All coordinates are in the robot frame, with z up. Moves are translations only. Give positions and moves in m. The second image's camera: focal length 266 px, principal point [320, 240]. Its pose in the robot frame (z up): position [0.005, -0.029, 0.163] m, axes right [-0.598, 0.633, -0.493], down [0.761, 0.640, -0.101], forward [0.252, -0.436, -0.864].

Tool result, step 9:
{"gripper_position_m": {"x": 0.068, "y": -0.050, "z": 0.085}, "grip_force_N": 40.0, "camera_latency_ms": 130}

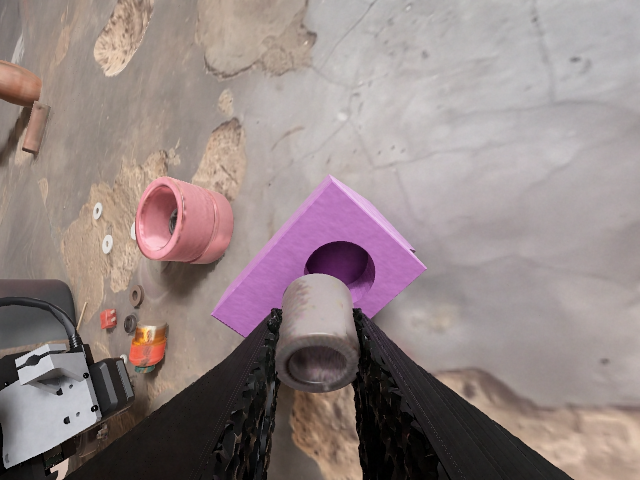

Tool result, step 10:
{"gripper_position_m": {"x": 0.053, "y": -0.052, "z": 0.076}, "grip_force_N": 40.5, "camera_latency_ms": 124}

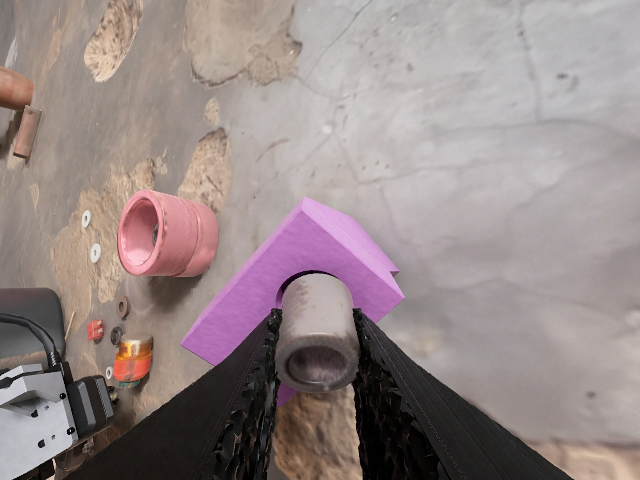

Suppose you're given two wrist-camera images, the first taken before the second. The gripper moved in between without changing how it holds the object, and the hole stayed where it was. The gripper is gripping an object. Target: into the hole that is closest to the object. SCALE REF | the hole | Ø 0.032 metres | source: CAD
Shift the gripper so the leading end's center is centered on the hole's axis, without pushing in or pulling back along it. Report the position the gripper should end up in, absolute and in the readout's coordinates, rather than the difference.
{"x": 0.058, "y": -0.051, "z": 0.075}
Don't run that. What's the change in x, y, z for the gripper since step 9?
{"x": -0.015, "y": -0.002, "z": -0.009}
